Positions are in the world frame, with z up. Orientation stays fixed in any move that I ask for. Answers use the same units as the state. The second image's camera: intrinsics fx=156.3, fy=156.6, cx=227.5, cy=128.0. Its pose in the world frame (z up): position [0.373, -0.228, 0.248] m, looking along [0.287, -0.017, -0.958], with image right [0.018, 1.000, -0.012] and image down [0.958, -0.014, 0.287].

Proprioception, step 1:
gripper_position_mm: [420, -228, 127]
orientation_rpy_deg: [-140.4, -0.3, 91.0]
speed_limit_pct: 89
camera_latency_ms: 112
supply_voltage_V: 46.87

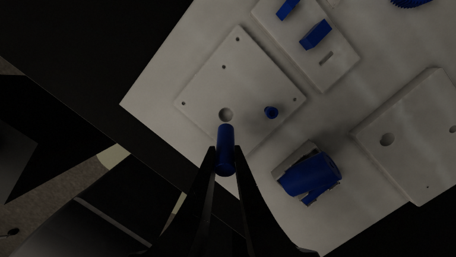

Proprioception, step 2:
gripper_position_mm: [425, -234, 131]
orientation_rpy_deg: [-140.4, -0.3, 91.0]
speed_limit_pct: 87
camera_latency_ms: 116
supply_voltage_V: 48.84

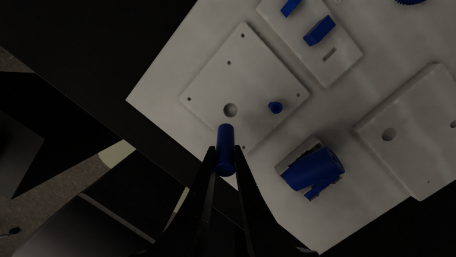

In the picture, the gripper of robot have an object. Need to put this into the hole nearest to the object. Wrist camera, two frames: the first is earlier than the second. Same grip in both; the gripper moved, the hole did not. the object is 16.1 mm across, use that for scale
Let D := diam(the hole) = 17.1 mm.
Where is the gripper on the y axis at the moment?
-234
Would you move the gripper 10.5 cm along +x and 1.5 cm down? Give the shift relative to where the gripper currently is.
[105, 0, -15]
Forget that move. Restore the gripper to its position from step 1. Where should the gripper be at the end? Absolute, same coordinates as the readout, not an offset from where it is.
[420, -228, 127]
